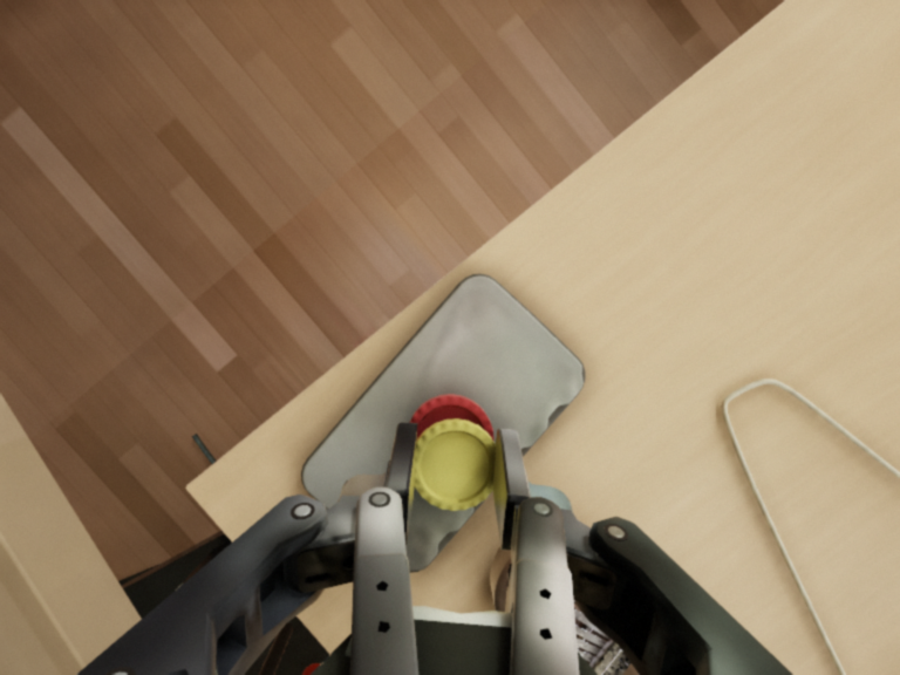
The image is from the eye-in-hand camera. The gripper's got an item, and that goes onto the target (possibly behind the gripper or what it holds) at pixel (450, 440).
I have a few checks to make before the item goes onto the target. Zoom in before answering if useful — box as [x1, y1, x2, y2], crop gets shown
[350, 340, 550, 540]
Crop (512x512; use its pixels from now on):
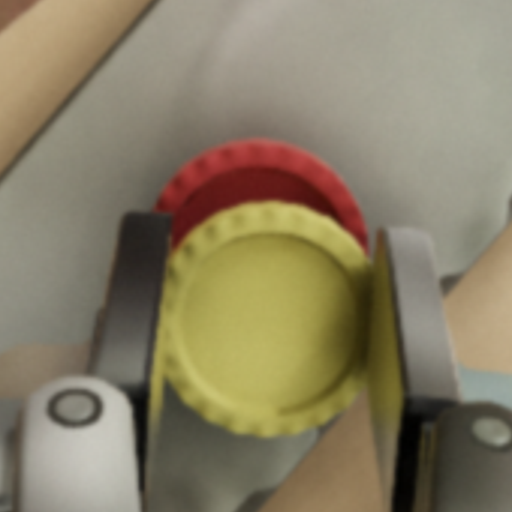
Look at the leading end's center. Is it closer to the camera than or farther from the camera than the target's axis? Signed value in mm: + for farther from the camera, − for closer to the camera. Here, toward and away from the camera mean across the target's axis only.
8
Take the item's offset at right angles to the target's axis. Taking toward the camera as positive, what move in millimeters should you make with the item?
8 mm
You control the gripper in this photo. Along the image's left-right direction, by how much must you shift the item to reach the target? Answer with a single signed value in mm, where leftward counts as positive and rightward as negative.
+1 mm
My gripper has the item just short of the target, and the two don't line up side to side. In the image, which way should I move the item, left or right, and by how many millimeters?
Left, 1 mm
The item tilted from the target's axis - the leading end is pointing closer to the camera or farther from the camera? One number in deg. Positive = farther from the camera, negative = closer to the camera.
-0.5
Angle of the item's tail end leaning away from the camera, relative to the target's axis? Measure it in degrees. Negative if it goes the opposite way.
0.5
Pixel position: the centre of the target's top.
x=256, y=257
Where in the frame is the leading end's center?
x=268, y=311
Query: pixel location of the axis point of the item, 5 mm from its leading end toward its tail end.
x=269, y=322
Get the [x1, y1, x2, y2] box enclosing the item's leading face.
[154, 200, 381, 421]
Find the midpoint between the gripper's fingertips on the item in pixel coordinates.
x=271, y=275
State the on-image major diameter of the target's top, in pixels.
227 px
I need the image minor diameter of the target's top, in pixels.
220 px
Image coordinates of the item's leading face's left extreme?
x=155, y=323
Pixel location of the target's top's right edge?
x=370, y=244
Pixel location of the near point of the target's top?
x=244, y=145
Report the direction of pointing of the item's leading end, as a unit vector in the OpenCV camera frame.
[-0.02, -0.07, 1.00]
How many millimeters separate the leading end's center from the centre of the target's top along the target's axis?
0 mm
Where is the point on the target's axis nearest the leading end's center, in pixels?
x=256, y=257
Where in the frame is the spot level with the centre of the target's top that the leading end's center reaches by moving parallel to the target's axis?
x=268, y=310
